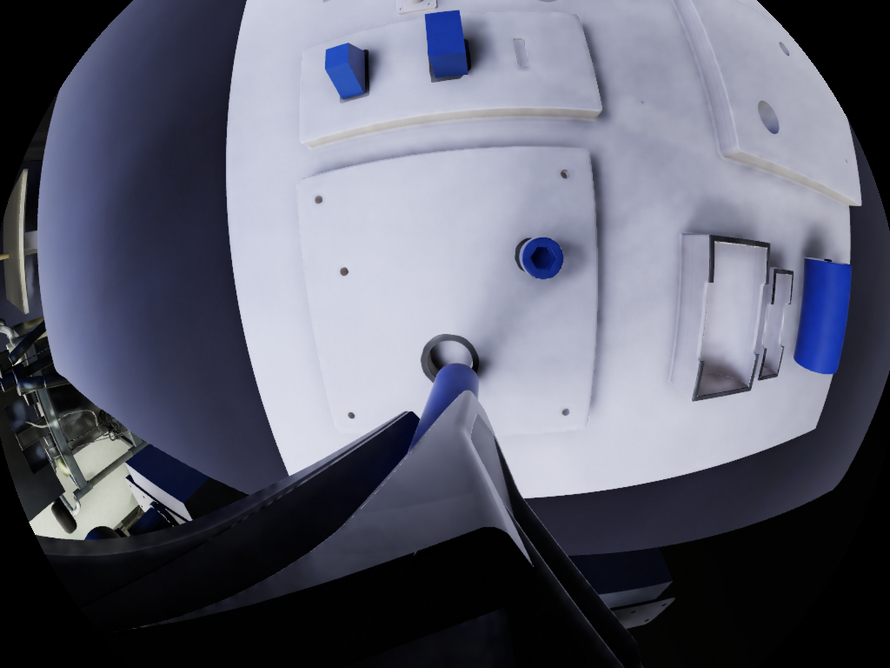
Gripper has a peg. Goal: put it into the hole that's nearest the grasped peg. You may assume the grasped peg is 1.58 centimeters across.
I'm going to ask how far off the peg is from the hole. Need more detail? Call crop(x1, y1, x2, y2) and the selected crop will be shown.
crop(390, 310, 500, 420)
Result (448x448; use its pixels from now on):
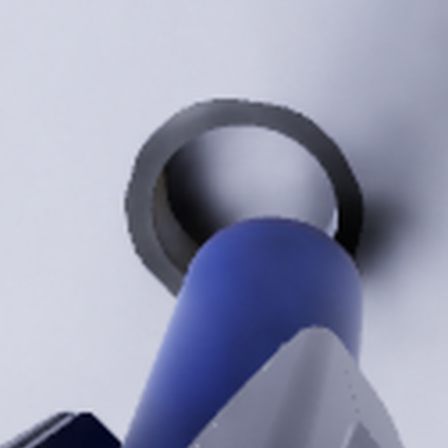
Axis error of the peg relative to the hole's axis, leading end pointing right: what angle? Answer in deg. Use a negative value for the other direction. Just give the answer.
1
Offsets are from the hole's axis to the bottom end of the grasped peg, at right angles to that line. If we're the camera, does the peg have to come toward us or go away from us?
toward us
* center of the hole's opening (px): (243, 214)
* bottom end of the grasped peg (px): (274, 297)
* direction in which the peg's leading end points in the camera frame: [0.13, -0.28, 0.95]
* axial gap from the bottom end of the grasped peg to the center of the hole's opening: 6.5 mm
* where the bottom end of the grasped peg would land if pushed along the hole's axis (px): (279, 267)
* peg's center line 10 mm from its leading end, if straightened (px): (264, 348)
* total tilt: 1°
